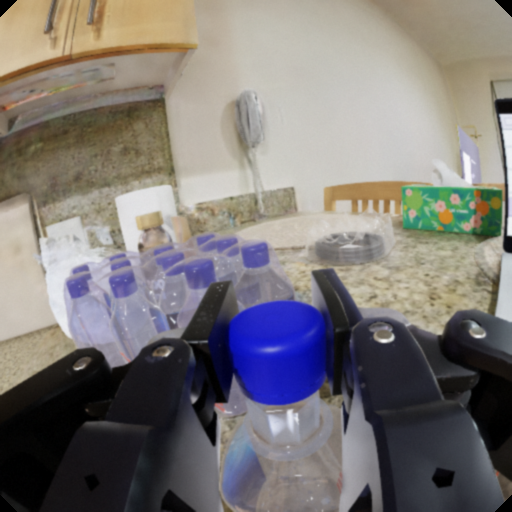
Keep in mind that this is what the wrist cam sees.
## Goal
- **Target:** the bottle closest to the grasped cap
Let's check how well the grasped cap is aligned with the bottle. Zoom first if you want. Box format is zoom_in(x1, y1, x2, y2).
zoom_in(180, 290, 340, 450)
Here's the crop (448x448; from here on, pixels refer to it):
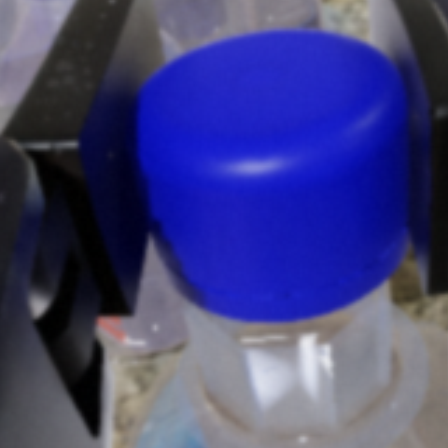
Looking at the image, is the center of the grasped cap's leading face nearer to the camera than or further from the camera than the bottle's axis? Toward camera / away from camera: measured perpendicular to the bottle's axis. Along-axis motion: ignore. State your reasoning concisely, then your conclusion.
Leading end at [284, 230], bottle at [286, 277]
Gap along the axis ≈ 2.8 mm
Pushed straight on, it lands at [286, 247]
Its miss has a component of 30.1 px further from the camera
Scale that way ≈ 6.15 px/mm
Offset = 30.1 / 6.15 = 4.9 mm
Answer: further
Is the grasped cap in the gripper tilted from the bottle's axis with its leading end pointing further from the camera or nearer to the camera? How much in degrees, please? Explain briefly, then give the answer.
Leading end at [284, 230]
20 mm back along its center line: [261, 82]
If it were straight, that would be at [264, 87]
The difference has a component of 5.9 px further from the camera
At about 5.23 px/mm, that's 5.9 / 5.23 = 1.1 mm
Its back end leans asin(1.1 / 20) = 3° that way, so its leading end points nearer to the camera
Answer: nearer, 3 degrees
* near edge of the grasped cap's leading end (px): [297, 323]
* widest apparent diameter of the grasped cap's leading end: 256 px
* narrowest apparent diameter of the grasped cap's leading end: 164 px
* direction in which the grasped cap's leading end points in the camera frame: [0.16, 0.96, 0.22]
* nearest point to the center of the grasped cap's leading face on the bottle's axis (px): [284, 261]
